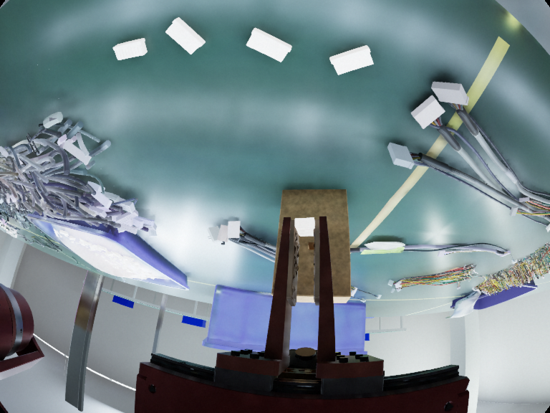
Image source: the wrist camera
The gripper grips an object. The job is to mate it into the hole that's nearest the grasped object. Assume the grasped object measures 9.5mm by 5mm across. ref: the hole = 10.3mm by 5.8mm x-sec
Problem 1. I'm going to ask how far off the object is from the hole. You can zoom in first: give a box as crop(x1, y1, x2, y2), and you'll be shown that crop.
crop(260, 200, 360, 300)
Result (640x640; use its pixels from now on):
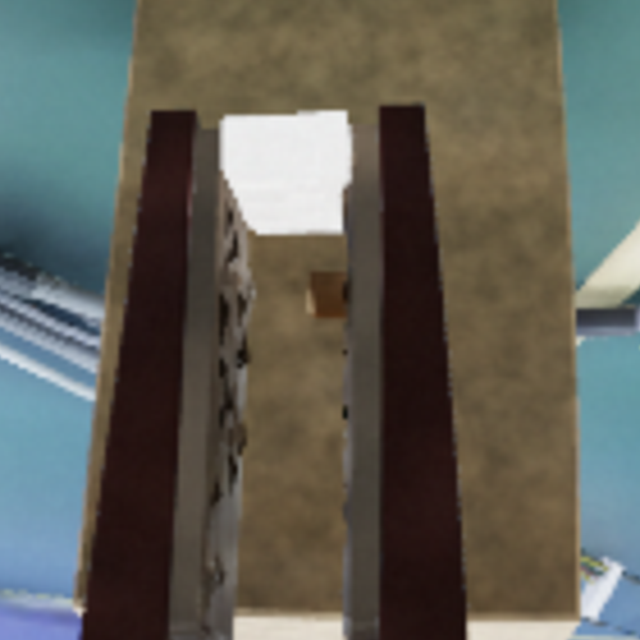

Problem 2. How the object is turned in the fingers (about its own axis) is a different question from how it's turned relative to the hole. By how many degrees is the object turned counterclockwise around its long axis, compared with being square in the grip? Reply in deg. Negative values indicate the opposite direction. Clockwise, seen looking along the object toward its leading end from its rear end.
1

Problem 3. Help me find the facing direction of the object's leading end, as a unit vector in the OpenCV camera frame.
[0.19, 0.33, 0.93]

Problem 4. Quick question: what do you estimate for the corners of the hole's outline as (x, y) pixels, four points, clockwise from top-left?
[309, 271], [398, 272], [397, 319], [307, 318]

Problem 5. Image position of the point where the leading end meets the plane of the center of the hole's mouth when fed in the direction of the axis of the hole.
[315, 364]

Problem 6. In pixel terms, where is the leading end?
[300, 205]

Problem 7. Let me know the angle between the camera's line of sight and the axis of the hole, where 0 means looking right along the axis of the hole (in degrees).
23°

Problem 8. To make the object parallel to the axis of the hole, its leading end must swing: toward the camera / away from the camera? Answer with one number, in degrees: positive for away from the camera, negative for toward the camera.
-13

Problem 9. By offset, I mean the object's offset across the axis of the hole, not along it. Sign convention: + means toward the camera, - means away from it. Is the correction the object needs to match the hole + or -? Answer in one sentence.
The correction is -.

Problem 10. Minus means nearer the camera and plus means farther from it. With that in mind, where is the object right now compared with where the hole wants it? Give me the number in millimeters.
-8.1 mm

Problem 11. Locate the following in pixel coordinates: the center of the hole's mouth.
[353, 295]
